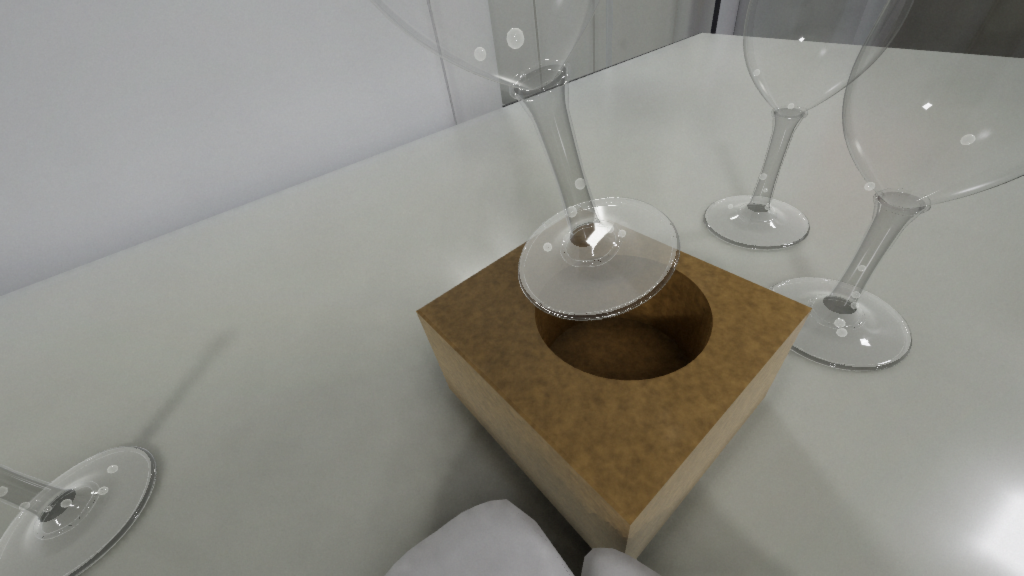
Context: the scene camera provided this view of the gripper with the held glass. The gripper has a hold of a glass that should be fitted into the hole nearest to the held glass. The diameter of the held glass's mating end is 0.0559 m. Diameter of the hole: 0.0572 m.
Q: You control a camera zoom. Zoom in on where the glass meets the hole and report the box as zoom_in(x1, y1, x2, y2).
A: zoom_in(280, 0, 830, 550)
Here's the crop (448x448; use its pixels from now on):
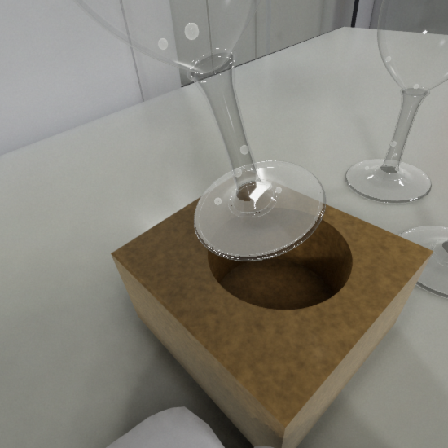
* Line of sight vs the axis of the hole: 44 degrees

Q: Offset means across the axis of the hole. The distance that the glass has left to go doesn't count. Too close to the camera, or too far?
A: Too far.
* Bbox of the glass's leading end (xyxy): [195, 163, 326, 263]
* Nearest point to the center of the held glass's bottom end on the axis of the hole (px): [277, 232]
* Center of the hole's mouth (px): [276, 250]

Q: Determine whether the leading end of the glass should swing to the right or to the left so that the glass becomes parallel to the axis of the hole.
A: Left
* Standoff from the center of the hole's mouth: 10.7 mm
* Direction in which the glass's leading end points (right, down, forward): [0.36, 0.60, 0.71]

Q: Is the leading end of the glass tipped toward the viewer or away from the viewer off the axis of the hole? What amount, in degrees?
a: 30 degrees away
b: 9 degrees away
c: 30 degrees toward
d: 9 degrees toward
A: b
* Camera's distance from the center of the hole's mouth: 13.9 cm
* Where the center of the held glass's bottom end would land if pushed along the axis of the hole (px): [255, 226]
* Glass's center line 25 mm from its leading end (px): [242, 164]
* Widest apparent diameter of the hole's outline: 145 px
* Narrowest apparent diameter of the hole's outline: 102 px
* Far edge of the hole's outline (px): [276, 207]
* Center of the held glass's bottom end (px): [256, 208]
